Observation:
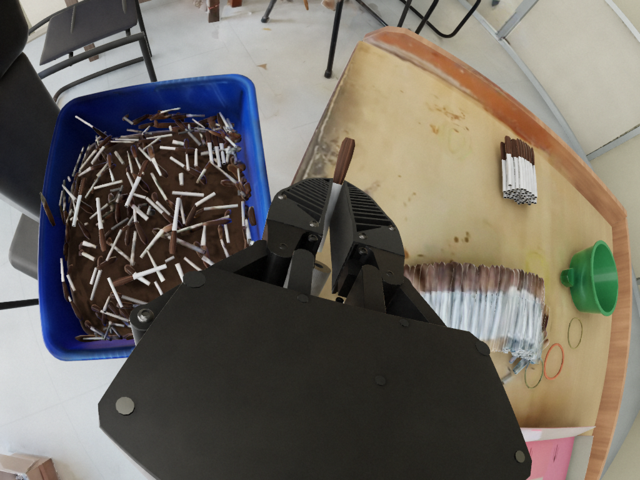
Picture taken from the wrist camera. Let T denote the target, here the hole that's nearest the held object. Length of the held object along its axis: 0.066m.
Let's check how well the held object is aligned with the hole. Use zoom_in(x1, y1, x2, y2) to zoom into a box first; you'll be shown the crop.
zoom_in(260, 190, 360, 290)
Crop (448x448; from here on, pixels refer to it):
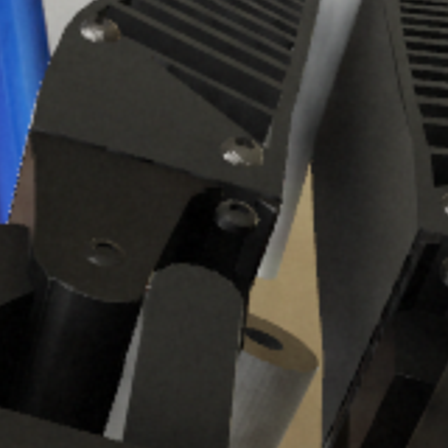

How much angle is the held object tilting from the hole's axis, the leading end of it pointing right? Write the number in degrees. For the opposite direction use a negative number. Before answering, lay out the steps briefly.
Leading end at [259, 273]
30 mm back along its center line: [323, 48]
If it were straight, that would be at [361, 62]
The difference has a component of 40.1 px left
At about 8.08 px/mm, that's 40.1 / 8.08 = 5.0 mm
Its back end leans asin(5.0 / 30) = 10° that way, so its leading end points right
Answer: 10

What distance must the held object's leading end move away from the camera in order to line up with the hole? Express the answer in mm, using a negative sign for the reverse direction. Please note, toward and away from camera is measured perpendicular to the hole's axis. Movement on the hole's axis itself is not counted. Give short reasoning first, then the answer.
Leading end at [259, 273], hole at [263, 339]
Gap along the axis ≈ 9.1 mm
Pushed straight in, it lands at [230, 333]
Its miss has a component of 9.5 px towards the camera
Scale that way ≈ 2.39 px/mm
Offset = 9.5 / 2.39 = 4.0 mm
Answer: 4.0

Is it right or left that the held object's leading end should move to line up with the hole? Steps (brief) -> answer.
Leading end at [259, 273], hole at [263, 339]
Gap along the axis ≈ 9.1 mm
Pushed straight in, it lands at [230, 333]
Its miss has a component of 32.5 px left
Scale that way ≈ 7.6 px/mm
Offset = 32.5 / 7.6 = 4.3 mm
Answer: right
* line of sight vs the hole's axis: 72°
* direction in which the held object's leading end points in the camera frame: [-0.26, 0.93, 0.24]
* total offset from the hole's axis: 5.8 mm
